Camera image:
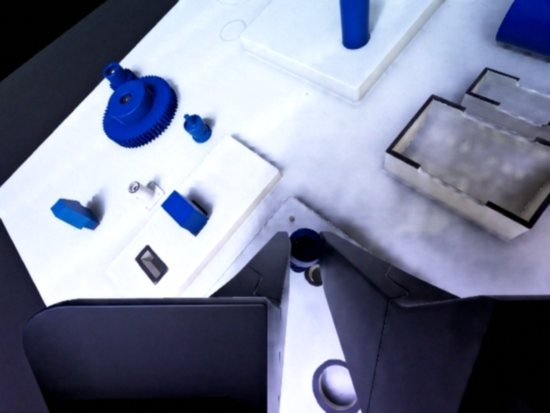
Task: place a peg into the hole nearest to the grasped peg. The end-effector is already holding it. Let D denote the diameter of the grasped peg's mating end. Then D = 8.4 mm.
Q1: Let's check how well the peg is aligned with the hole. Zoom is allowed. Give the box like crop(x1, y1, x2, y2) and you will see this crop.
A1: crop(240, 200, 350, 310)
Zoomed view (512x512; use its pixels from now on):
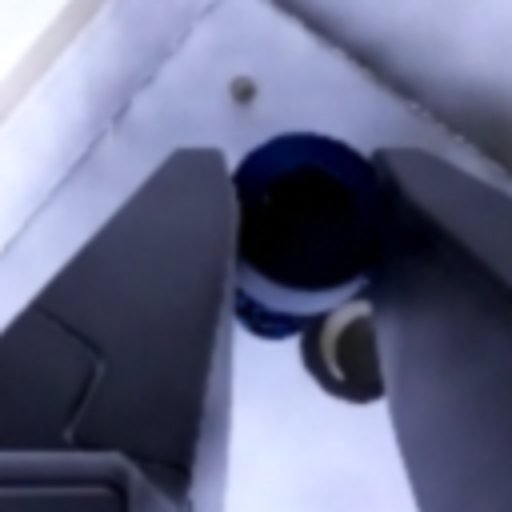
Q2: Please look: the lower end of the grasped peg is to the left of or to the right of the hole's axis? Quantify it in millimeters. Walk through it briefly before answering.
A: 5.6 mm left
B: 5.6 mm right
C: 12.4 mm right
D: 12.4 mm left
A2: Leading end at (271, 298), hole at (360, 341)
Gap along the axis ≈ 18.9 mm
Pushed straight in, it lands at (308, 326)
Its miss has a component of 51.6 px left
Scale that way ≈ 9.25 px/mm
Offset = 51.6 / 9.25 = 5.6 mm
Answer: A
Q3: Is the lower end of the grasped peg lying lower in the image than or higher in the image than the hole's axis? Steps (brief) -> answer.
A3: Leading end at (271, 298), hole at (360, 341)
Gap along the axis ≈ 18.9 mm
Pushed straight in, it lands at (308, 326)
Its miss has a component of 17.3 px toward the top of the picture
Scale that way ≈ 9.46 px/mm
Offset = 17.3 / 9.46 = 1.8 mm
Answer: higher
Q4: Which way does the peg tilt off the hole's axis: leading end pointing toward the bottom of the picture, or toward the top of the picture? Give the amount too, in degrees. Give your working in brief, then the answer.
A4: Leading end at (271, 298)
20 mm back along its center line: (292, 244)
If it were straight, that would be at (220, 259)
The difference has a component of 13.2 px toward the top of the picture
At about 12.13 px/mm, that's 13.2 / 12.13 = 1.1 mm
Its rear end leans asin(1.1 / 20) = 3° that way, so its leading end points toward the bottom of the picture
Answer: 3° down
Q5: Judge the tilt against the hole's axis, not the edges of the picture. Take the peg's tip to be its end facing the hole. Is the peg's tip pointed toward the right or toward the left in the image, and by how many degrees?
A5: Toward the left, 17°
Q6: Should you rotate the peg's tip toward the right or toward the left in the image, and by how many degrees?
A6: Toward the right, 17°
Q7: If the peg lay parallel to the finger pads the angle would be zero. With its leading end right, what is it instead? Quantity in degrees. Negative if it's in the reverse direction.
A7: 0
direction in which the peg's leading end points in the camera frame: [-0.01, 0.40, 0.91]
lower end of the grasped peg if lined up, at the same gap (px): (330, 315)
